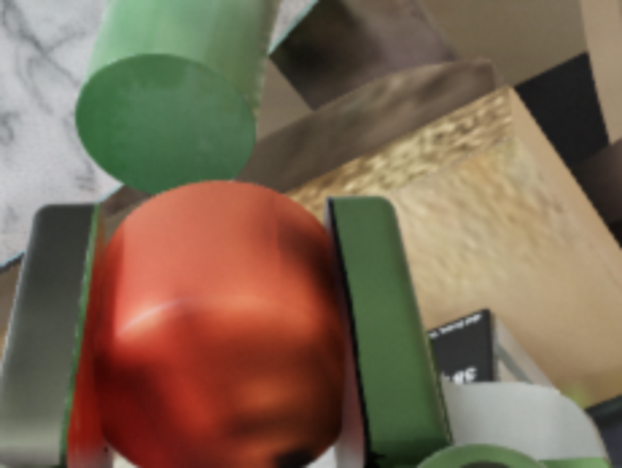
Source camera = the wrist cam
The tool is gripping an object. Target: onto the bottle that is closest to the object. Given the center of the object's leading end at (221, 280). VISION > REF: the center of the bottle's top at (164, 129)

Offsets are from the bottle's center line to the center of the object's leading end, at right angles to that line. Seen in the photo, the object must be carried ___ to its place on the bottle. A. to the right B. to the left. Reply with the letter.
B
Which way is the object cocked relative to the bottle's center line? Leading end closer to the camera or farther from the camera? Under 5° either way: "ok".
Farther
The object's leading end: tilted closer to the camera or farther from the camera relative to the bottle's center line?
Farther
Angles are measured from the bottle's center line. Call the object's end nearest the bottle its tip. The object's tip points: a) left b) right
a
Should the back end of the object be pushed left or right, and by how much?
Left, 6°
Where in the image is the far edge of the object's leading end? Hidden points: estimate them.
(204, 369)
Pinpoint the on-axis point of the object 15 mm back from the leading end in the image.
(224, 380)
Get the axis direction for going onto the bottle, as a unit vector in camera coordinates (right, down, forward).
[0.08, -0.71, 0.70]
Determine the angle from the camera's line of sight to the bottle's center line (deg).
39°
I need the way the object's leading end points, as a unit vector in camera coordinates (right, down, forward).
[-0.05, -0.62, 0.78]
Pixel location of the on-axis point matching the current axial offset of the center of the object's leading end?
(132, 270)
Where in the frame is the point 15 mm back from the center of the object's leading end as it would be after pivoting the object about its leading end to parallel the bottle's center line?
(204, 393)
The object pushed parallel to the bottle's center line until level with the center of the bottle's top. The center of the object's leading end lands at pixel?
(243, 137)
